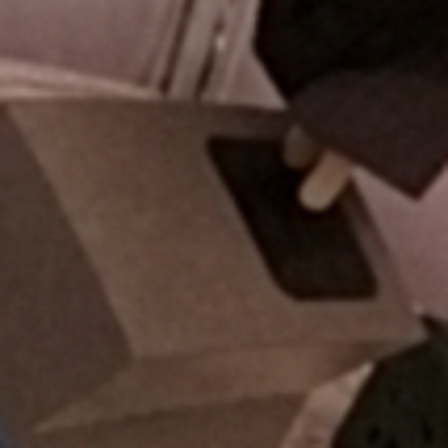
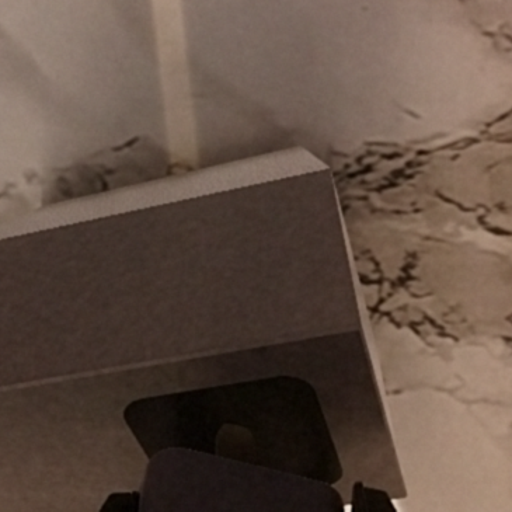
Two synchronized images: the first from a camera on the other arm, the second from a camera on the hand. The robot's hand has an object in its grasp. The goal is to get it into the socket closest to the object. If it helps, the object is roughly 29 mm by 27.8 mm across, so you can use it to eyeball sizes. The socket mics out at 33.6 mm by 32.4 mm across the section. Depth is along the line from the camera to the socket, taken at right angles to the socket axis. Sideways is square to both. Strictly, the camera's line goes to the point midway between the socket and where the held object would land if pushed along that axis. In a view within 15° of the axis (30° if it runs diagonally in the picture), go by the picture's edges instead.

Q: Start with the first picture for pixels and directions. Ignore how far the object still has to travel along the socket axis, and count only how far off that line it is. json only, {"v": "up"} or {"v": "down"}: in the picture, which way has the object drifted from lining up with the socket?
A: {"v": "up"}

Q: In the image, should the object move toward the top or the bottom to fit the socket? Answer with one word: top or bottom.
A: bottom

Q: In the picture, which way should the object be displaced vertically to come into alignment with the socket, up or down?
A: Down

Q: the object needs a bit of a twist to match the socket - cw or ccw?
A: ccw

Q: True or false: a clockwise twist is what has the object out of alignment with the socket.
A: True

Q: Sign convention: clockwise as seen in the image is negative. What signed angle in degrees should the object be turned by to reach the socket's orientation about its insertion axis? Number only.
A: 32

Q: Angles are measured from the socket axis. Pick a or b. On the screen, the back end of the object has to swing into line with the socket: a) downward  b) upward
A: a

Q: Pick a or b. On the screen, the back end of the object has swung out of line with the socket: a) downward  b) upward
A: b
